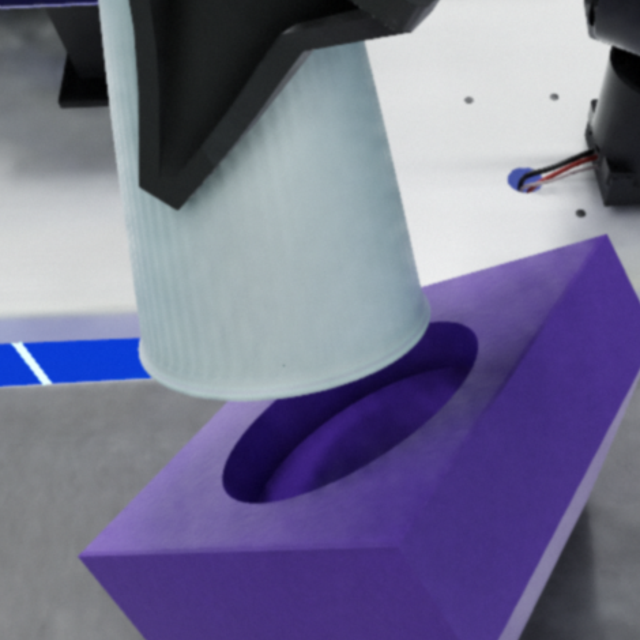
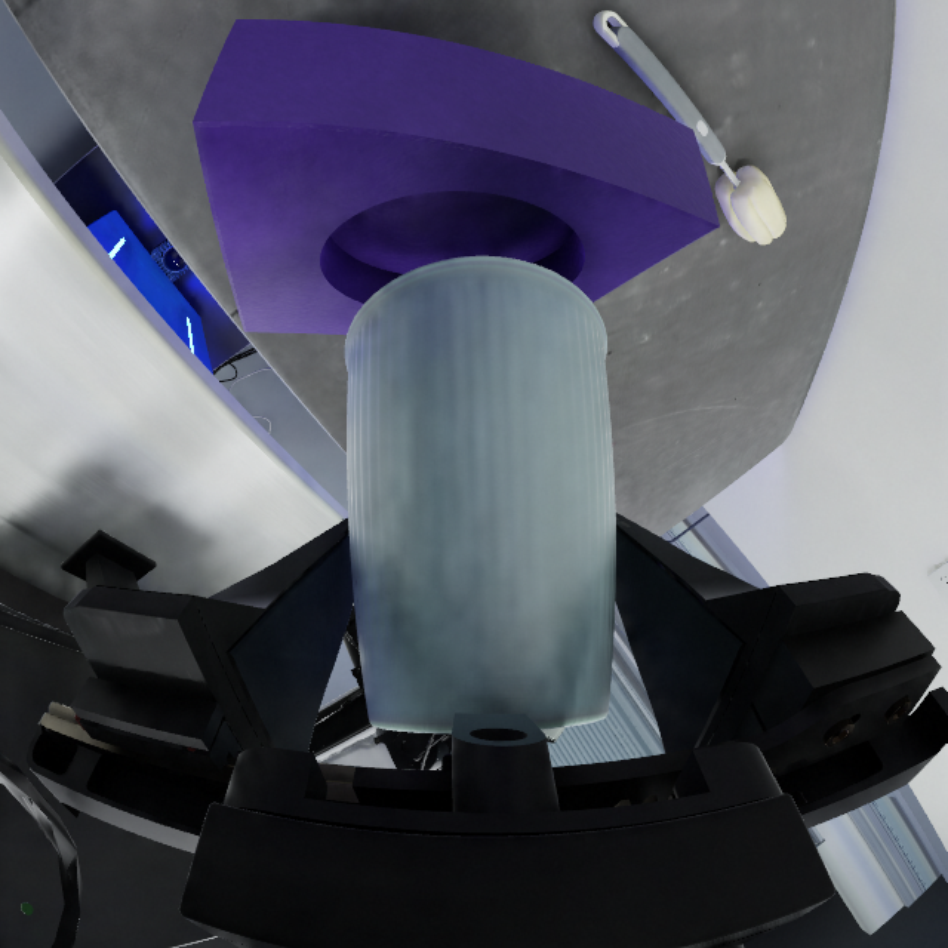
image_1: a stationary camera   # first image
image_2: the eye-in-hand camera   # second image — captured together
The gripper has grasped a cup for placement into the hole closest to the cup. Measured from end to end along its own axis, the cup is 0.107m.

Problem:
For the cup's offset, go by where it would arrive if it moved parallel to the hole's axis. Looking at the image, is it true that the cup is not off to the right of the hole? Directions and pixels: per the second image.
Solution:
No
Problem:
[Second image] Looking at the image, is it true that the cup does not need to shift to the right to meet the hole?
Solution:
Yes
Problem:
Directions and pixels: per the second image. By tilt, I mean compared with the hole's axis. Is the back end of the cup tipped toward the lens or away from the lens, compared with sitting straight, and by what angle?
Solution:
Toward the lens, 24°
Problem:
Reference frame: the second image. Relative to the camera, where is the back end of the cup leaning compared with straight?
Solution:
Toward the camera
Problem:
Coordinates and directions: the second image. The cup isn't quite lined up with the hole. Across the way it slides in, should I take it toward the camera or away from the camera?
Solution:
away
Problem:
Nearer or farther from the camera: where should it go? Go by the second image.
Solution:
farther
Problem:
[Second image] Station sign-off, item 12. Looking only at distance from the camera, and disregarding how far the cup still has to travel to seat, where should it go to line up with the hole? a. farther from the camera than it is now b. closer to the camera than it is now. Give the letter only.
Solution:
a
